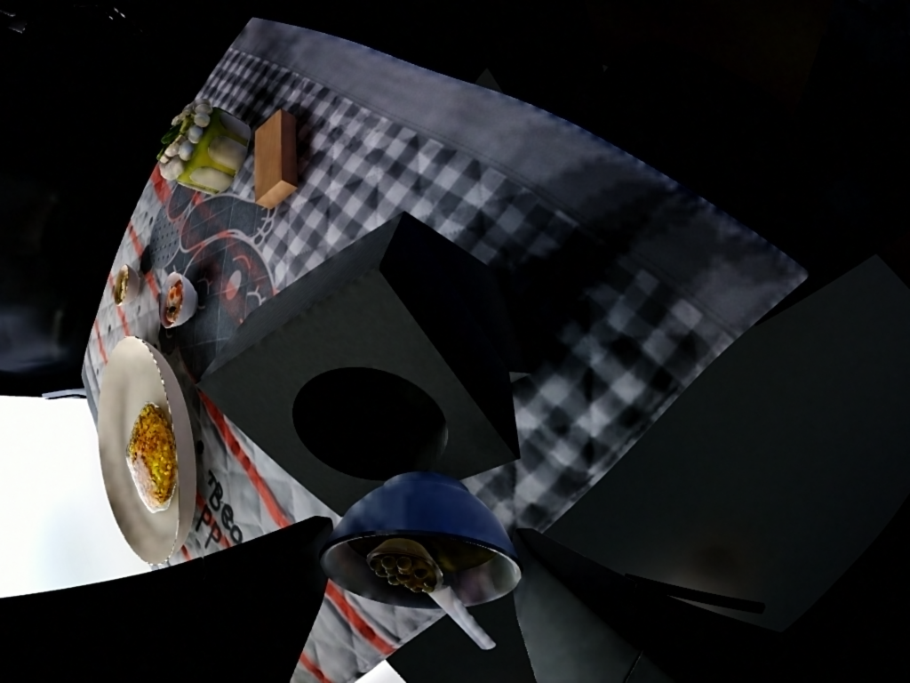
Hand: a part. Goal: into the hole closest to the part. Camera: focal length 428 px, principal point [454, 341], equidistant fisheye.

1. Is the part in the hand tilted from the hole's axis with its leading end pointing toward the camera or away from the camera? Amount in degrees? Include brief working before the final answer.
If it were straight, the part would be seen about 54° from end-on
It's seen about 58° from end-on
Its rear end leans 58 - 54 = 4° away from the camera, so its leading end points toward the camera
Answer: Toward, 4 degrees
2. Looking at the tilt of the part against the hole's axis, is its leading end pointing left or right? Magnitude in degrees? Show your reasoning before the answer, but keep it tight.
Leading end at [425, 497]
20 mm back along its center line: [420, 578]
If it were straight, that would be at [419, 575]
The difference has a component of 1.4 px right
At about 5.01 px/mm, that's 1.4 / 5.01 = 0.3 mm
Its rear end leans asin(0.3 / 20) = 1° that way, so its leading end points left
Answer: Left, 1 degree
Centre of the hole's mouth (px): [368, 431]
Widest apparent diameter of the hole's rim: 158 px
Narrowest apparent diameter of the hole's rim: 109 px
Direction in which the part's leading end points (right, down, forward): [0.02, -0.59, 0.80]
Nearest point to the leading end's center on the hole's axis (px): [354, 490]
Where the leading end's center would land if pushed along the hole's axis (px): [430, 437]
